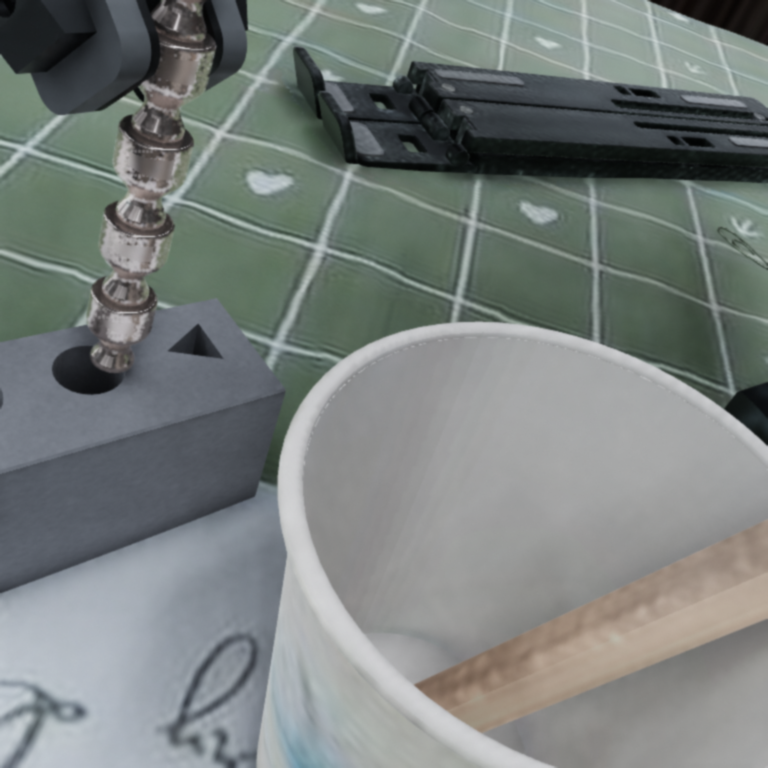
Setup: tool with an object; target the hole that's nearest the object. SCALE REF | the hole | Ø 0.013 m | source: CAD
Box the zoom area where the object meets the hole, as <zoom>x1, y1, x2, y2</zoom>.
<zoom>0, 150, 320, 470</zoom>
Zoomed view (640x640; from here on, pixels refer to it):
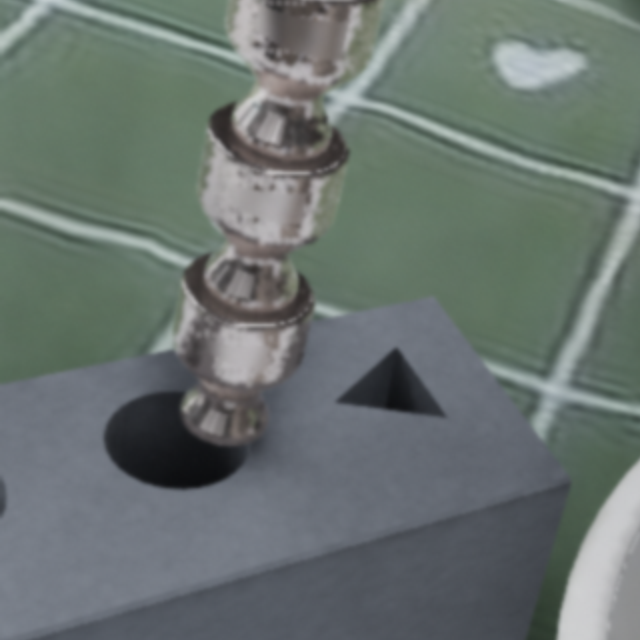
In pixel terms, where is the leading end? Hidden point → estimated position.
(223,420)
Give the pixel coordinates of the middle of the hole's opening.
(178,439)
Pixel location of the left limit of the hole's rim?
(104,433)
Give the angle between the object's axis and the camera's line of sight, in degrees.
50°
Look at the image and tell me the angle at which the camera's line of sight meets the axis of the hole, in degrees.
45°
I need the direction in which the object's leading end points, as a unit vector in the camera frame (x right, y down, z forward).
[-0.34, 0.73, 0.59]
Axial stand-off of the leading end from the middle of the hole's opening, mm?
2.5 mm
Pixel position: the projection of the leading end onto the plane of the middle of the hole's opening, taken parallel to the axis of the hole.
(221,439)
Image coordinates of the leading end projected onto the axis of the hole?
(179,420)
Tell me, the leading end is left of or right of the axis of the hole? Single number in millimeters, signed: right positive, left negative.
3.9
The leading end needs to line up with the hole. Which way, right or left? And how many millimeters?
left, 3.9 mm
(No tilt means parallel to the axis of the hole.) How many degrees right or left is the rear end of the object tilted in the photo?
4° right.
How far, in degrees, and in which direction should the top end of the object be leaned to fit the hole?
4° to the left
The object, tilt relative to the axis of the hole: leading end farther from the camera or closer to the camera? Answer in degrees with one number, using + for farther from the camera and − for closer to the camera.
-4
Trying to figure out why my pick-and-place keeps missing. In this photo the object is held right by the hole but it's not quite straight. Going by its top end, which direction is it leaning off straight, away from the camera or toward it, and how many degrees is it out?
Away from the camera, 4°
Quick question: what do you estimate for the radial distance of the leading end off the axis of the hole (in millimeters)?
3.9 mm
